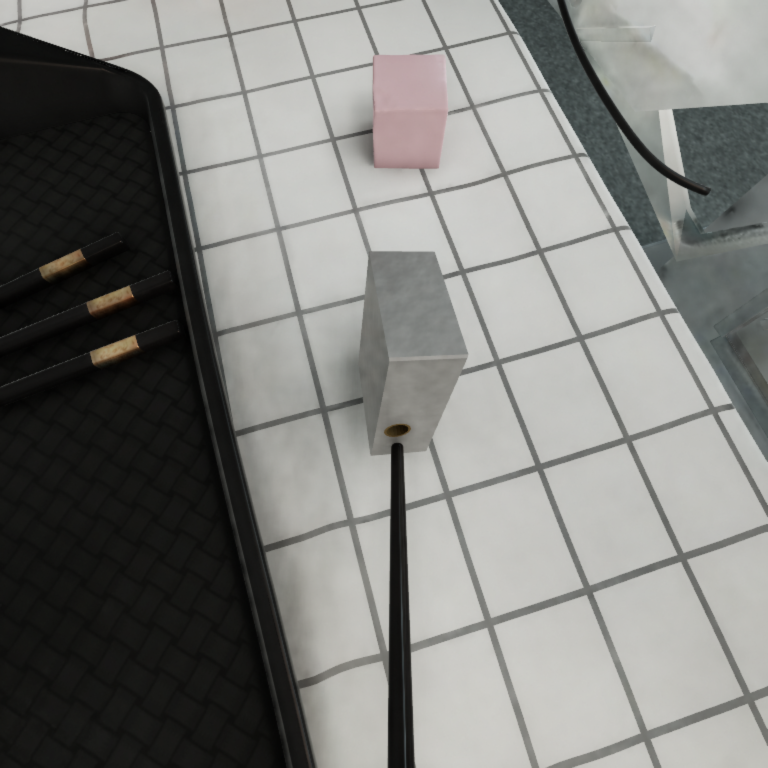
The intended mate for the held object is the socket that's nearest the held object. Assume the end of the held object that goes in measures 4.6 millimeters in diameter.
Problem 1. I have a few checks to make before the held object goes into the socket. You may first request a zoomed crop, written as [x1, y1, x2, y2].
[350, 400, 480, 530]
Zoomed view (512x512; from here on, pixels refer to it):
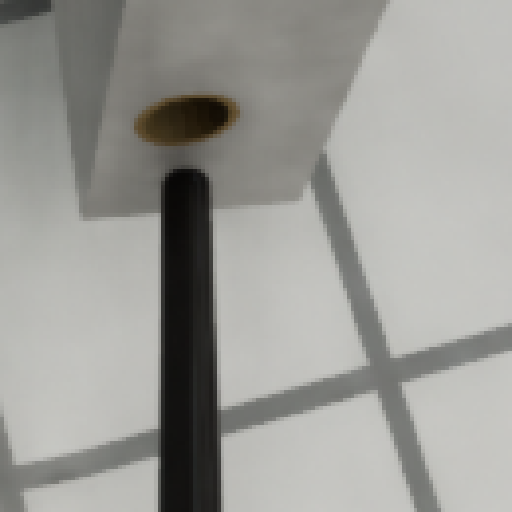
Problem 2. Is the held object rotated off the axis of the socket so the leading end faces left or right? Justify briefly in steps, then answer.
Leading end at (186, 175)
10 mm back along its center line: (187, 286)
If it were straight, that would be at (205, 288)
The difference has a component of 17.6 px left
At about 12.55 px/mm, that's 17.6 / 12.55 = 1.4 mm
Its rear end leans asin(1.4 / 10) = 8° that way, so its leading end points right
Final answer: right
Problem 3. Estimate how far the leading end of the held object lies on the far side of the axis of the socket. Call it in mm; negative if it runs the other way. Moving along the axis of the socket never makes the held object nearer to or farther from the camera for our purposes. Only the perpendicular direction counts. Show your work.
Leading end at (186, 175), socket at (186, 120)
Gap along the axis ≈ 0.4 mm
Pushed straight in, it lands at (185, 171)
Its miss has a component of 50.5 px away from the camera
Scale that way ≈ 5.51 px/mm
Offset = 50.5 / 5.51 = 9.2 mm
Final answer: 9.2
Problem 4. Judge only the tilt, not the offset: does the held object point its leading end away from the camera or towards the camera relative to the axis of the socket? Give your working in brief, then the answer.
Leading end at (186, 175)
10 mm back along its center line: (187, 286)
If it were straight, that would be at (205, 288)
The difference has a component of 3.9 px towards the camera
At about 4.7 px/mm, that's 3.9 / 4.7 = 0.8 mm
Its rear end leans asin(0.8 / 10) = 5° that way, so its leading end points away from the camera
Final answer: away
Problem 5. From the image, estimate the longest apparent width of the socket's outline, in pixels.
88
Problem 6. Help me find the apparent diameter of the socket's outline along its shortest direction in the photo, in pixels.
41
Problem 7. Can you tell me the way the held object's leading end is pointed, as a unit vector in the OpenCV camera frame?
[0.01, -0.79, 0.62]
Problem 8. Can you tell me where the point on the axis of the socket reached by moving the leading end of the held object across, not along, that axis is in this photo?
(187, 124)
